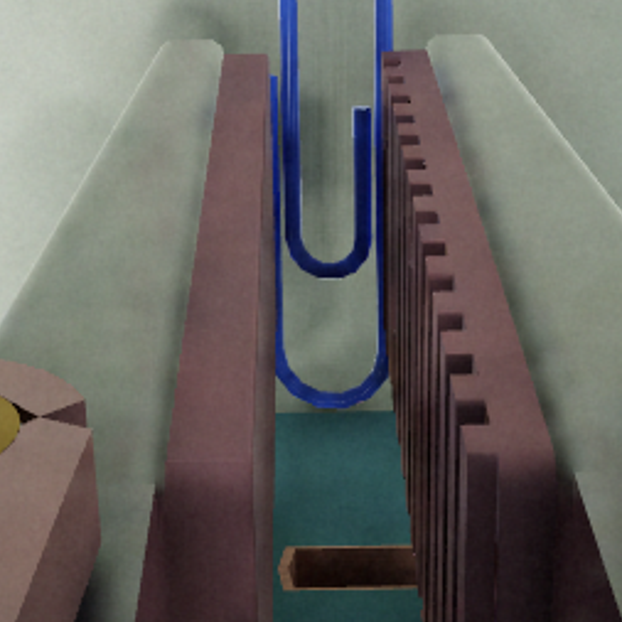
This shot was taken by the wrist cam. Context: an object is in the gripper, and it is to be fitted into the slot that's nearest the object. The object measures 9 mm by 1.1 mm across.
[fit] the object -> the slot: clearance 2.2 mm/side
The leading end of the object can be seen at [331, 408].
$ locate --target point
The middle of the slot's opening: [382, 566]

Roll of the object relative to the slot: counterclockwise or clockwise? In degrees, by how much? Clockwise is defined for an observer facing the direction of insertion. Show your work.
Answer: Across its leading end, its midline runs from [285, 406] to [377, 410]
Matched to the slot, that would run from [284, 408] to [377, 407]
So it's rolled about 9° clockwise
Final answer: Clockwise, 9°
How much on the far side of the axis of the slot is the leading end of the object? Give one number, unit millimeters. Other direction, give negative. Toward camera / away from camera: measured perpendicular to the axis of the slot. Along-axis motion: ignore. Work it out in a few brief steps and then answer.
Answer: Leading end at [331, 408], slot at [382, 566]
Gap along the axis ≈ 11.3 mm
Pushed straight in, it lands at [334, 549]
Its miss has a component of 18.0 px away from the camera
Scale that way ≈ 7.04 px/mm
Offset = 18.0 / 7.04 = 2.6 mm
Final answer: 2.6
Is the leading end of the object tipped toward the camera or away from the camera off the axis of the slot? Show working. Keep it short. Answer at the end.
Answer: If it were straight, the object would be seen about 65° from end-on
It's seen about 69° from end-on
Its back end leans 69 - 65 = 4° away from the camera, so its leading end points toward the camera
Final answer: Toward
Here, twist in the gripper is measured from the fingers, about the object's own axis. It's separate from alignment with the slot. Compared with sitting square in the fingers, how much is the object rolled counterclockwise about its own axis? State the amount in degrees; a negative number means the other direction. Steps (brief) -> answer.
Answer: Across its leading end, its midline runs from [285, 406] to [377, 410]
Square in the fingers, that would run from [284, 409] to [377, 407]
So it's rolled about 11° clockwise
Final answer: -11
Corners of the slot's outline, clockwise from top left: [289, 549], [472, 546], [479, 585], [287, 588]
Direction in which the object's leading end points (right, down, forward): [0.02, 0.96, 0.28]
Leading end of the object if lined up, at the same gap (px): [380, 423]
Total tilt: 3°
